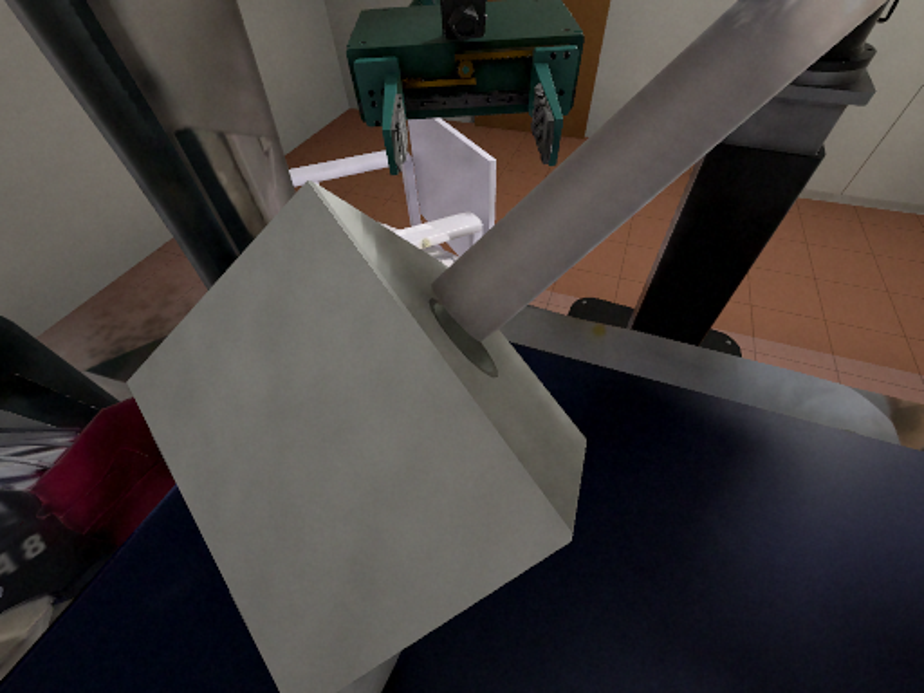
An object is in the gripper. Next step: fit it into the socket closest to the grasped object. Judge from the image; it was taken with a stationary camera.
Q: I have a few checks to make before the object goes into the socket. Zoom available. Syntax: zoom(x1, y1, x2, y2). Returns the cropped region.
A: zoom(370, 110, 700, 440)
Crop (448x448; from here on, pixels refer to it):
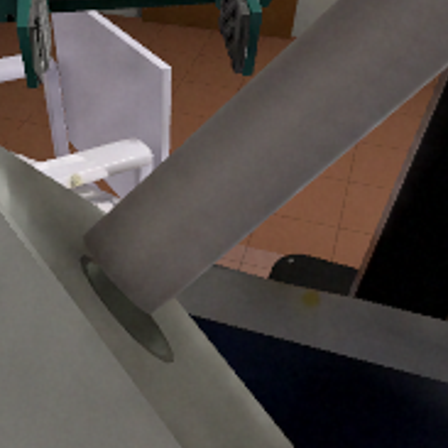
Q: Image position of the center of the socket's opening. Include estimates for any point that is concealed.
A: (128, 308)
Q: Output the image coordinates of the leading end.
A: (119, 274)
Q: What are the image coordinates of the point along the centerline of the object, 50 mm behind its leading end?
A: (404, 22)
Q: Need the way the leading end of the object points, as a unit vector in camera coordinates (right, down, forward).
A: [-0.74, 0.63, 0.22]
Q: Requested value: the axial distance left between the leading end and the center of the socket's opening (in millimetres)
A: 1 mm
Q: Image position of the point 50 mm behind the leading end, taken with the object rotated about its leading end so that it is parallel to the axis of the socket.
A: (406, 21)
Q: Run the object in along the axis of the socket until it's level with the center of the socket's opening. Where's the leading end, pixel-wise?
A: (112, 280)
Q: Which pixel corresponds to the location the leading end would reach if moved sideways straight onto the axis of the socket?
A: (135, 301)
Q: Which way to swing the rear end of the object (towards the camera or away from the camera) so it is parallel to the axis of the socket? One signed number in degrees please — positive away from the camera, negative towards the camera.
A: -0.6
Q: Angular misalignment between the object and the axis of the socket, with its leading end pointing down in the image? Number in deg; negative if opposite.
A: +0.2
